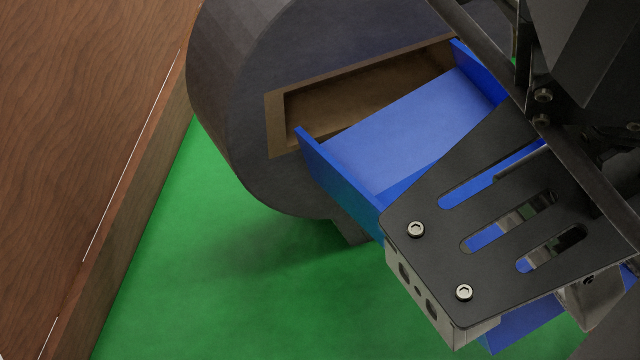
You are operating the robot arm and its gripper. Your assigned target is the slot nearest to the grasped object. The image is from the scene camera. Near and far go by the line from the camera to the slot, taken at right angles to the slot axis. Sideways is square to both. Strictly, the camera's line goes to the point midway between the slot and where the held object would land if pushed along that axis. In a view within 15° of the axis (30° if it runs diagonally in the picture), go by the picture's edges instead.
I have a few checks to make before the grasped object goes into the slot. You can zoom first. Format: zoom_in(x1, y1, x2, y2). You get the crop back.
zoom_in(200, 0, 530, 330)
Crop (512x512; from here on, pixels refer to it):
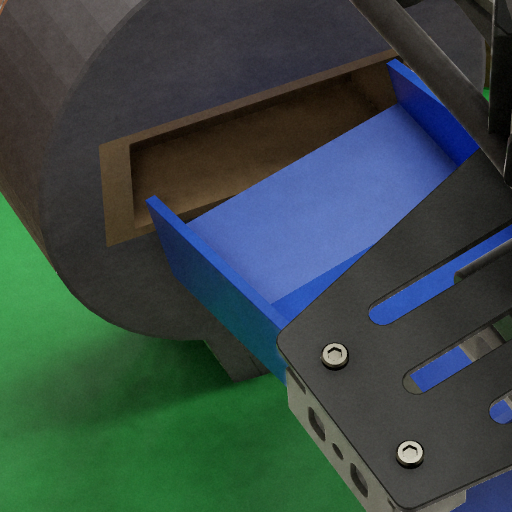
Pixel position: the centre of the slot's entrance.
(269, 140)
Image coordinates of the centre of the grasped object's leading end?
(284, 166)
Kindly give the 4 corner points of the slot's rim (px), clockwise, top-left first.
(129, 144), (403, 53), (402, 137), (135, 228)
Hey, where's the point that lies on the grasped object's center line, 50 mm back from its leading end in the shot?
(380, 248)
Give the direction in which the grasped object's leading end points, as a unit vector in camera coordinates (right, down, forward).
[-0.45, -0.44, 0.77]
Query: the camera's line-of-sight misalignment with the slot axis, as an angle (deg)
45°
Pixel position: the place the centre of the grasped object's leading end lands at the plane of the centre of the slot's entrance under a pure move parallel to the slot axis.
(271, 151)
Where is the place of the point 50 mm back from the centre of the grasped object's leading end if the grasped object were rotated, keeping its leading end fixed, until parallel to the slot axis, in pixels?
(375, 277)
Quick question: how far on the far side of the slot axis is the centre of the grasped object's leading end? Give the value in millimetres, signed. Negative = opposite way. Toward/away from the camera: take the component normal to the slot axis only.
+4
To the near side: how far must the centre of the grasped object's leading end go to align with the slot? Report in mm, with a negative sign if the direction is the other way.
+4
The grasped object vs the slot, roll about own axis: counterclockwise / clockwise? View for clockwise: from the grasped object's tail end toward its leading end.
Counterclockwise
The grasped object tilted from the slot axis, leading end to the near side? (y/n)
No
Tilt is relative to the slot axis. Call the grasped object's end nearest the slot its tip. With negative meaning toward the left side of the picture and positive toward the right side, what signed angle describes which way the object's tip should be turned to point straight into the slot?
+6°
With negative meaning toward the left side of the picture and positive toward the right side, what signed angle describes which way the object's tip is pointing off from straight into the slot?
-6°
